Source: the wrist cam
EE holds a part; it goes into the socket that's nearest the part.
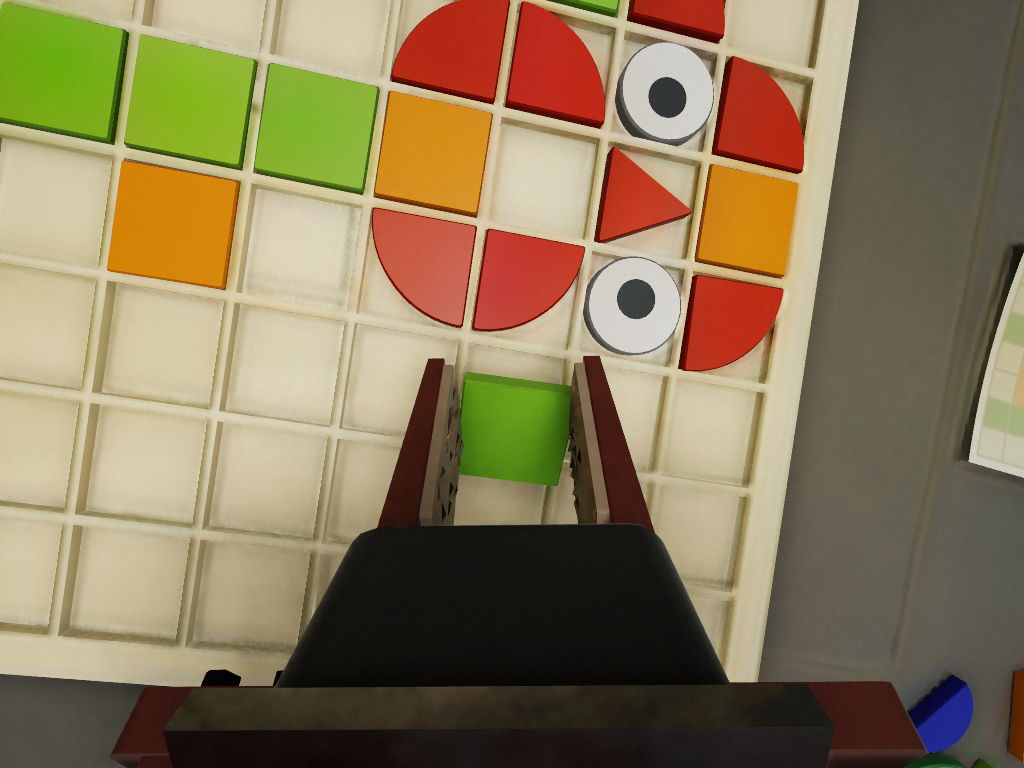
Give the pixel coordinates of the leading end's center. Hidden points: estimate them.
(513, 426)
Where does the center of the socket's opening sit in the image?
(509, 401)
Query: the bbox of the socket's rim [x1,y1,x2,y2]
[451, 341, 567, 460]
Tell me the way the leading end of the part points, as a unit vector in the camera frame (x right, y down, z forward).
[0.01, -0.46, 0.89]
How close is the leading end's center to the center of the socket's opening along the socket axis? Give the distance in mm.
Hard to tell from nearly end-on: roughly 5 to 19 mm. A side view would settle it.
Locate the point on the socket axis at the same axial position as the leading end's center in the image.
(514, 404)
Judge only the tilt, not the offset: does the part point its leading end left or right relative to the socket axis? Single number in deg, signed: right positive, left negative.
+7
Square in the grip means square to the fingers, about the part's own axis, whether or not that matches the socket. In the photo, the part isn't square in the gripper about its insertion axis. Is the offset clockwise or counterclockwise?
Clockwise
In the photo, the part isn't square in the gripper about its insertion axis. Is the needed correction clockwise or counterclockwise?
Counterclockwise
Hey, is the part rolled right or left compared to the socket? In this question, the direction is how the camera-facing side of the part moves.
Left
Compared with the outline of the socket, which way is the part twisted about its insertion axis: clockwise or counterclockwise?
It's twisted counterclockwise.
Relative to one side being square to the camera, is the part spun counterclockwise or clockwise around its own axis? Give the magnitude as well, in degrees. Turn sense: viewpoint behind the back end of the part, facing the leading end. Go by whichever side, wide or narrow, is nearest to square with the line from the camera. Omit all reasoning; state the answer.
Clockwise, 8°
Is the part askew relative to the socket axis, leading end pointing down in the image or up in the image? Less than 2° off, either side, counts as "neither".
Up
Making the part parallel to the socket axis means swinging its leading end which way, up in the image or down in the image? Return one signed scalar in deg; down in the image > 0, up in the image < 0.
+26
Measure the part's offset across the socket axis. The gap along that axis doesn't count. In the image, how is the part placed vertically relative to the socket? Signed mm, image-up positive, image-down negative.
-5.5 mm
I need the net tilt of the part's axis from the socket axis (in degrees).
27°
